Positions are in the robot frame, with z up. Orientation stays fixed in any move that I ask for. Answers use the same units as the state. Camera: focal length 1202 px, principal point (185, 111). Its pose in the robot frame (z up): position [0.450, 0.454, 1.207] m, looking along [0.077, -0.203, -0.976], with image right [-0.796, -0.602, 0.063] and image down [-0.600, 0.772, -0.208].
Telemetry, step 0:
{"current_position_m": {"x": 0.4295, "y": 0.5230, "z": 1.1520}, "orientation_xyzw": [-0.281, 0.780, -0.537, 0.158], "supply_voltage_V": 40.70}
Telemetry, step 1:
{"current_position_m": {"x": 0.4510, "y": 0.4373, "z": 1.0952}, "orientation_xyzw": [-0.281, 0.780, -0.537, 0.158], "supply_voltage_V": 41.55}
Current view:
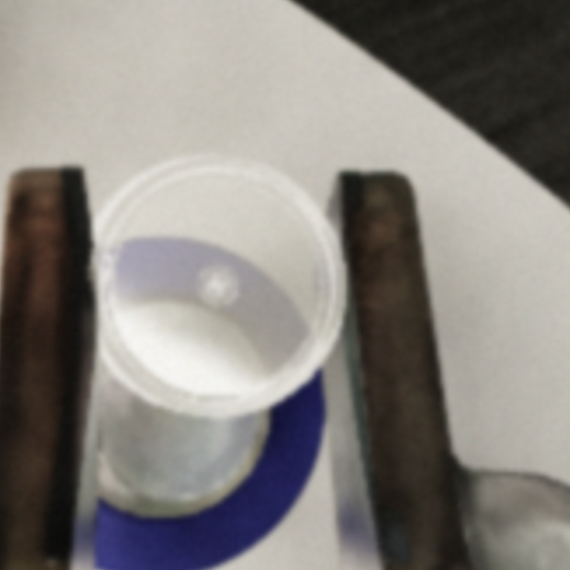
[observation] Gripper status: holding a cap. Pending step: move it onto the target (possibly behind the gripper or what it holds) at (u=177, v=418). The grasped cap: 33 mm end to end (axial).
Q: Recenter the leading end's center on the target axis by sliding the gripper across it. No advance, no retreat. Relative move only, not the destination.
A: {"x": -0.0062, "y": 0.0130, "z": 0.0000}
